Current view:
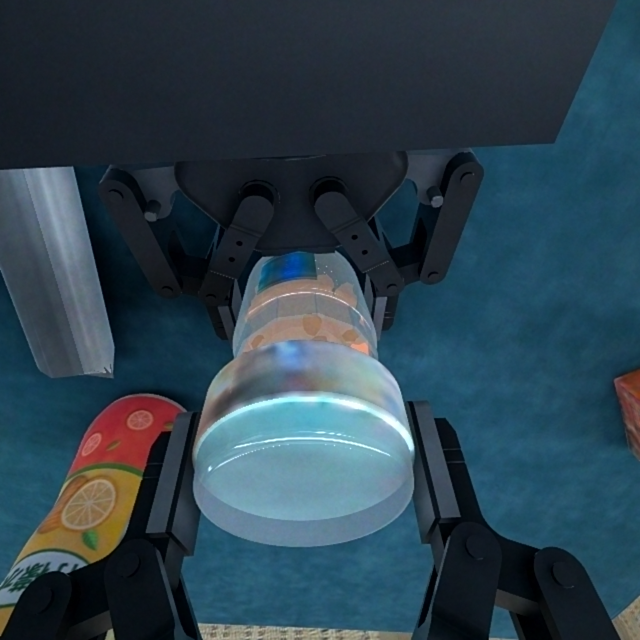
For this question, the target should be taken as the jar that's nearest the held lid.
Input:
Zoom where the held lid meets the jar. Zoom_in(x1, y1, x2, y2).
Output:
zoom_in(80, 170, 450, 540)
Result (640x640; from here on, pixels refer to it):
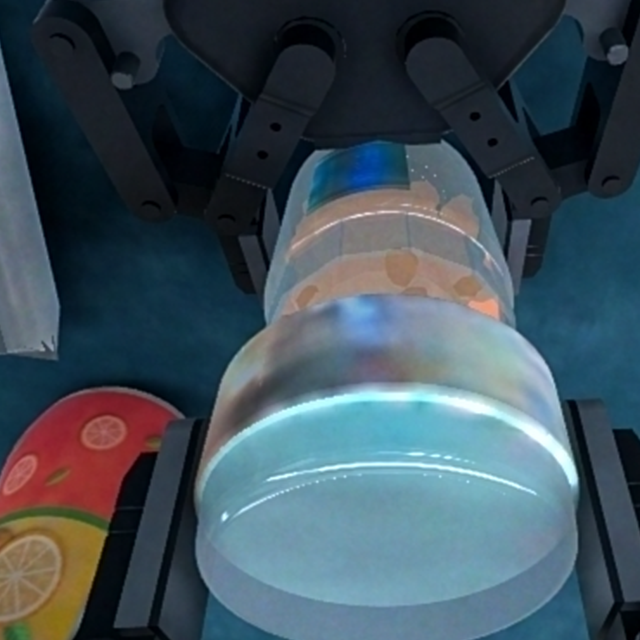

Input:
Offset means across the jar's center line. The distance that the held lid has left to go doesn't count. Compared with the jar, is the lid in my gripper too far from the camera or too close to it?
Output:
It's too close to the camera.

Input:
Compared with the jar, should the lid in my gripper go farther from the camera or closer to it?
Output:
It should go farther from the camera.

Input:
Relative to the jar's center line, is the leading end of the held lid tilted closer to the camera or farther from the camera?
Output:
closer
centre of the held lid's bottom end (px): (388, 418)
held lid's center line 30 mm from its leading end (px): (388, 562)
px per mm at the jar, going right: 4.2
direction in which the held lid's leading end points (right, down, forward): [-0.03, -0.62, 0.79]
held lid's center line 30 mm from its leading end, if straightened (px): (390, 545)
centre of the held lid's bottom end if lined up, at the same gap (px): (392, 433)
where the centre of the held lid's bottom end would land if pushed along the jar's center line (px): (387, 348)
